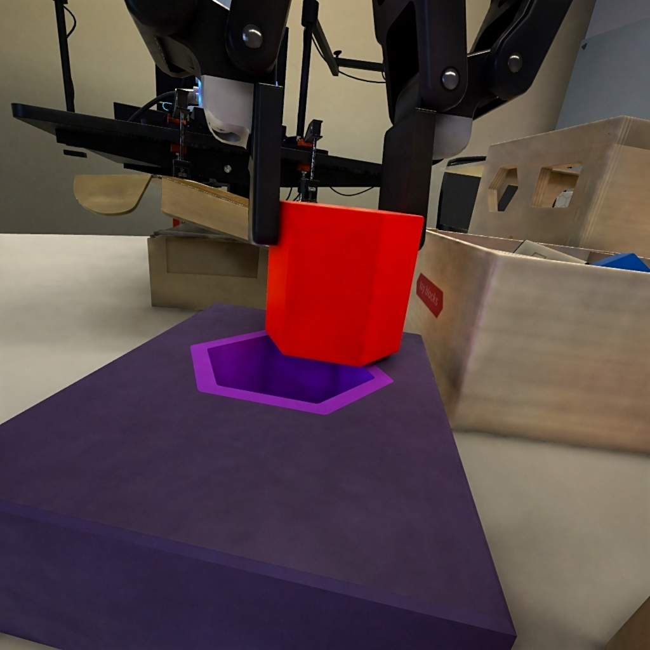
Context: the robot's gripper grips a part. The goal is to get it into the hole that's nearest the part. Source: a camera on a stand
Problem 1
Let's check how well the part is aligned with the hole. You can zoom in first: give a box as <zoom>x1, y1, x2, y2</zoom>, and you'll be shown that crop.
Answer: <zoom>190, 100, 590, 500</zoom>
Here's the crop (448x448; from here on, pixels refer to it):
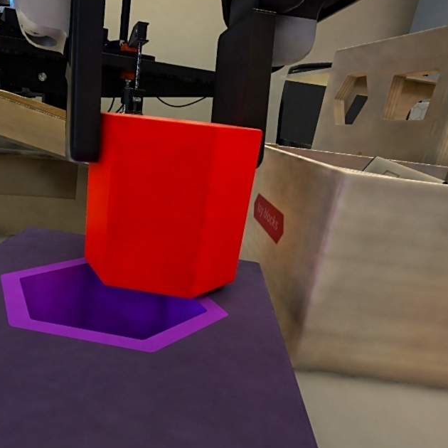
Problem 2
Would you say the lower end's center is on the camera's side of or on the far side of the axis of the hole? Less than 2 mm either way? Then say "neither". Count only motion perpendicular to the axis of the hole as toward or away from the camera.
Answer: Far side
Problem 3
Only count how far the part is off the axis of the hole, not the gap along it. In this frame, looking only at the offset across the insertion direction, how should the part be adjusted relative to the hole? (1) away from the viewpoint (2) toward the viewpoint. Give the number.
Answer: 2
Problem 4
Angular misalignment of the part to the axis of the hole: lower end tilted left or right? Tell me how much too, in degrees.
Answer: 1° right
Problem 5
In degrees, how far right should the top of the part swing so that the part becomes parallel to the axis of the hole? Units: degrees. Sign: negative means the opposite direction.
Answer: +1
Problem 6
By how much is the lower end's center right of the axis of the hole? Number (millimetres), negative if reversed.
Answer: +11
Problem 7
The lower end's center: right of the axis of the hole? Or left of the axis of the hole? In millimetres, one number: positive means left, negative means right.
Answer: -11
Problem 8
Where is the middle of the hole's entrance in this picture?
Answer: (111, 294)
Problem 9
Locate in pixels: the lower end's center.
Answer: (157, 270)
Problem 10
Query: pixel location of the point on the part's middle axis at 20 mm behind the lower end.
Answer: (166, 199)
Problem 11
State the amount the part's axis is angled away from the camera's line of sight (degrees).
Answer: 67
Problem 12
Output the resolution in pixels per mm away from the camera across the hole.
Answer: 1.8
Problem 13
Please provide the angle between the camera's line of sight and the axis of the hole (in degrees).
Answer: 64
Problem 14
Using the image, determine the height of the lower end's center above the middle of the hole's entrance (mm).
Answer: 2
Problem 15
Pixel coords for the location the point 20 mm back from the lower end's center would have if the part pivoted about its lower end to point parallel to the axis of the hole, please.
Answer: (167, 199)
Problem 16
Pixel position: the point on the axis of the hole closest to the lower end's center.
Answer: (111, 285)
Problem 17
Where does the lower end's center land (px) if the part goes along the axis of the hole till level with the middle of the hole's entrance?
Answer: (156, 278)
